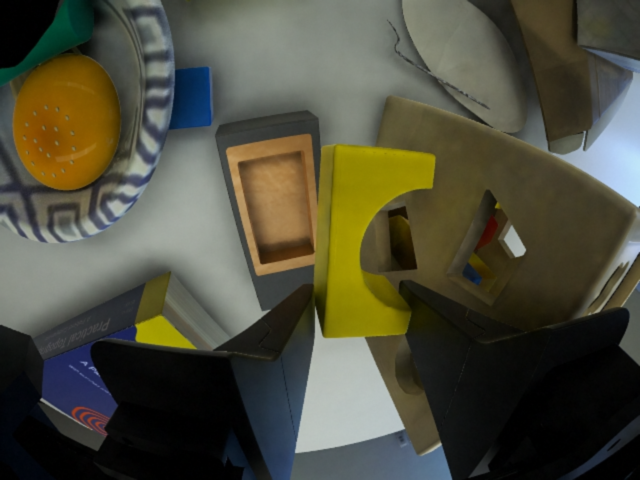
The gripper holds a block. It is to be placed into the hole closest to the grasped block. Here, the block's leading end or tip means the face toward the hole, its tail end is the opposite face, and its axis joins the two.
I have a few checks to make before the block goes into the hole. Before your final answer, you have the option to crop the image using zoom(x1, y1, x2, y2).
zoom(110, 20, 420, 330)
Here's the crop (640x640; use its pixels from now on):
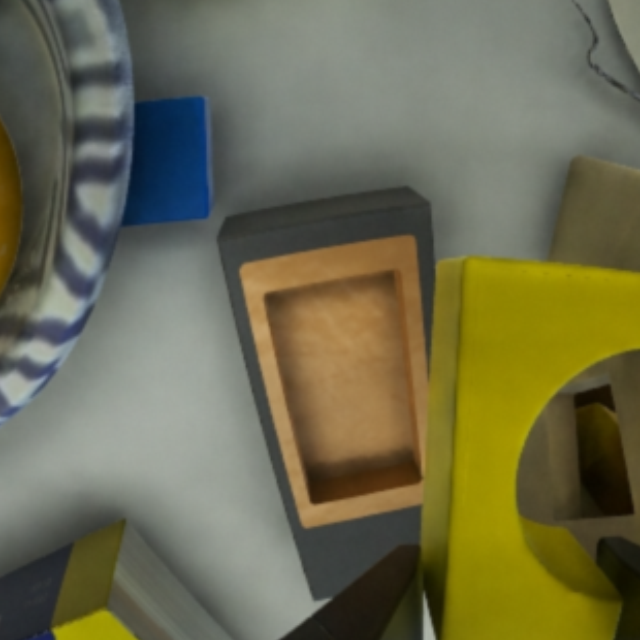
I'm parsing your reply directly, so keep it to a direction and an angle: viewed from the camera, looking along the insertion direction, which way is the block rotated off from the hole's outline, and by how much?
clockwise 11°
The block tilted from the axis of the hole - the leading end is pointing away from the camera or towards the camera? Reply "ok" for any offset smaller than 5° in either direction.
away
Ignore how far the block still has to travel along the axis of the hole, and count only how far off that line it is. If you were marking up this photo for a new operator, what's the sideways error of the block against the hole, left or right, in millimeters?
Right, 27.8 mm
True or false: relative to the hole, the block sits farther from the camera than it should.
False
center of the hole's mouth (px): (350, 397)
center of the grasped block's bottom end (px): (505, 428)
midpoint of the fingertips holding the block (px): (502, 568)
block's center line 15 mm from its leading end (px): (525, 453)
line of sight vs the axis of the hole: 29°
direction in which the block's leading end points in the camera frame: [-0.11, -0.31, 0.94]
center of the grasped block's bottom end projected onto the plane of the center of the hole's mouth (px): (444, 335)
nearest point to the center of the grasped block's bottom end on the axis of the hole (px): (379, 508)
